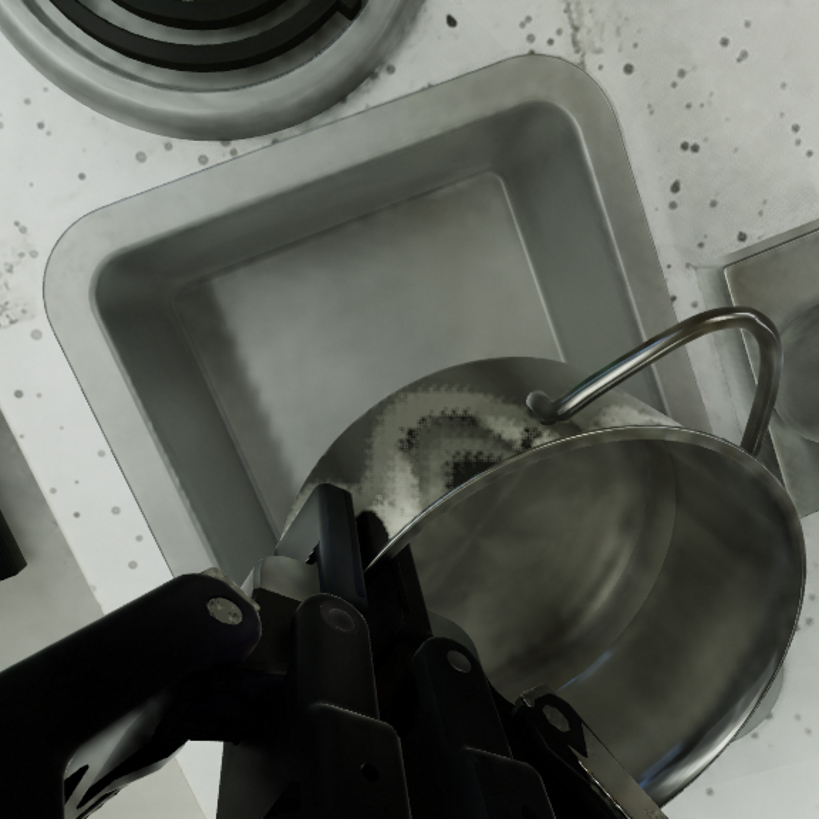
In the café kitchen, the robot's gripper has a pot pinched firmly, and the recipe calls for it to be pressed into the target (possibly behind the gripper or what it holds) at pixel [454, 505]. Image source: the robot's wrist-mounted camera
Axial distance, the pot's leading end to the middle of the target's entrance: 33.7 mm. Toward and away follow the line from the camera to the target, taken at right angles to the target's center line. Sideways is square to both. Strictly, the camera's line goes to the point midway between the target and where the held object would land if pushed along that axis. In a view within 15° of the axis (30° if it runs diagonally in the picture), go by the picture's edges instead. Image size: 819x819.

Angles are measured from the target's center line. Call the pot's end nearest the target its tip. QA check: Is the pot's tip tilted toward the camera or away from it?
The tip is tilted 20° toward the camera.
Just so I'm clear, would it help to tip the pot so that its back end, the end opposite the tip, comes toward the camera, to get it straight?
Yes
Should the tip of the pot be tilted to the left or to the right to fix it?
The tip should be tilted to the right.
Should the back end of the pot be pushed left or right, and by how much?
Left, 4°
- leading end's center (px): [472, 535]
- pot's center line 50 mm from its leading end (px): [552, 650]
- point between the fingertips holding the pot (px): [334, 535]
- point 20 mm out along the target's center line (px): [464, 522]
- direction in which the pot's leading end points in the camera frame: [-0.35, -0.41, 0.84]
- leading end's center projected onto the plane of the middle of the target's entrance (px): [455, 503]
